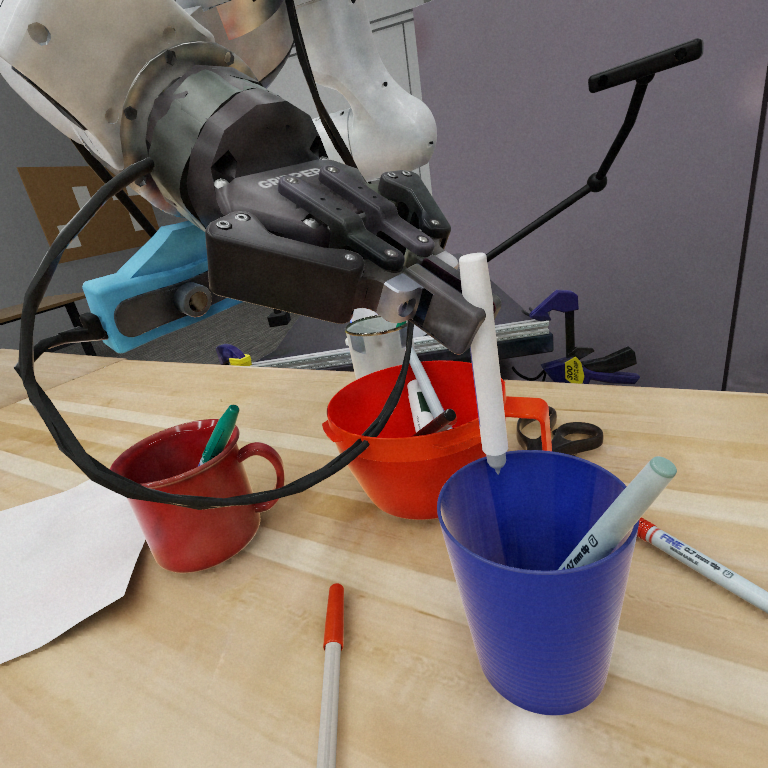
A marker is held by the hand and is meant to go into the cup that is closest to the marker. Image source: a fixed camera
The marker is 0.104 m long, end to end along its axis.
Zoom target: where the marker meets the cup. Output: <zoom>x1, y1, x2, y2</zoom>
<zoom>330, 260, 700, 630</zoom>
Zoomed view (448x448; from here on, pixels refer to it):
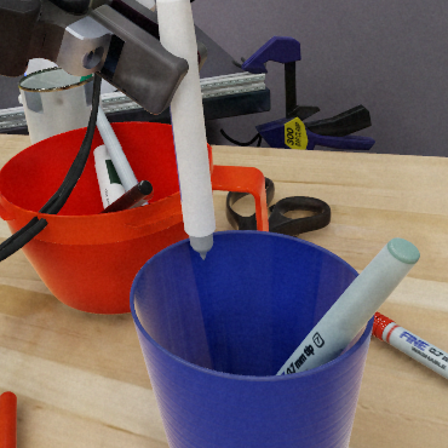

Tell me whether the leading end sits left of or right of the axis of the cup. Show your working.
Leading end at (203, 259), cup at (243, 291)
Gap along the axis ≈ 0.1 mm
Pushed straight in, it lands at (203, 259)
Its miss has a component of 37.9 px left
Scale that way ≈ 2.77 px/mm
Offset = 37.9 / 2.77 = 13.7 mm
=> left

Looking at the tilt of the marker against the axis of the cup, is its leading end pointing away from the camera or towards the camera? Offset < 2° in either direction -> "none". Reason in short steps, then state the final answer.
If it were straight, the marker would be seen about 55° from end-on
It's seen about 52° from end-on
Its upper end leans 55 - 52 = 3° towards the camera, so its leading end points away from the camera
=> away

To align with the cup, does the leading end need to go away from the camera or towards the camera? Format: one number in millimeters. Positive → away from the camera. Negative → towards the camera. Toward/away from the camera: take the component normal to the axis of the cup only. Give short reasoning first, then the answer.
Leading end at (203, 259), cup at (243, 291)
Gap along the axis ≈ 0.1 mm
Pushed straight in, it lands at (203, 259)
Its miss has a component of 32.0 px away from the camera
Scale that way ≈ 1.61 px/mm
Offset = 32.0 / 1.61 = 19.9 mm
=> -19.9

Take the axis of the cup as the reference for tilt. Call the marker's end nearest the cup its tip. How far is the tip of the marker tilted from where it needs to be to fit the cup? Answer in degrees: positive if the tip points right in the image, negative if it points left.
+2°

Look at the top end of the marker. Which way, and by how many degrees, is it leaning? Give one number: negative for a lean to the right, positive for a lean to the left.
+2°
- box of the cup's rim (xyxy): [133, 232, 369, 375]
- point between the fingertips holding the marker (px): (183, 84)
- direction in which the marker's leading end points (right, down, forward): [0.20, 0.88, 0.43]
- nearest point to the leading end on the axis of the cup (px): (243, 290)
